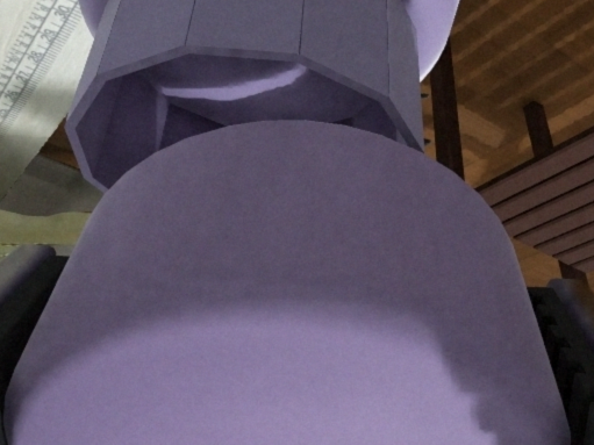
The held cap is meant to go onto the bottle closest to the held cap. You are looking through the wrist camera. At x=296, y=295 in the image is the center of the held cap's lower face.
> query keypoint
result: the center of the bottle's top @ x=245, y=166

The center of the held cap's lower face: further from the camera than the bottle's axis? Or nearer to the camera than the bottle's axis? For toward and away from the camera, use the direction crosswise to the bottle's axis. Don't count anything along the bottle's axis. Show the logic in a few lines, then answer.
Leading end at x=296, y=295, bottle at x=245, y=166
Gap along the axis ≈ 17.0 mm
Pushed straight on, it lands at x=304, y=184
Its miss has a component of 11.9 px further from the camera
Scale that way ≈ 3.75 px/mm
Offset = 11.9 / 3.75 = 3.2 mm
Answer: Further

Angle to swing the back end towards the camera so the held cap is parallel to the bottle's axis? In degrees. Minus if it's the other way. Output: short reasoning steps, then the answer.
If it were straight, the held cap would be seen about 67° from end-on
It's seen about 47° from end-on
Its back end leans 67 - 47 = 20° nearer to the camera, so its leading end points further from the camera
Answer: -20

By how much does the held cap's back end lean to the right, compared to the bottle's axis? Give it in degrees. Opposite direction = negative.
-1

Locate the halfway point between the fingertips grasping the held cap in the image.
x=297, y=322

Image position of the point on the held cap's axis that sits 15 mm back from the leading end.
x=288, y=398

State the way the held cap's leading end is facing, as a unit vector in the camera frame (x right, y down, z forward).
[0.05, -0.52, 0.85]

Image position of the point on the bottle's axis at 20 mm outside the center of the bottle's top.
x=227, y=303

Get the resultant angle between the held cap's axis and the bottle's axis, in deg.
20 degrees
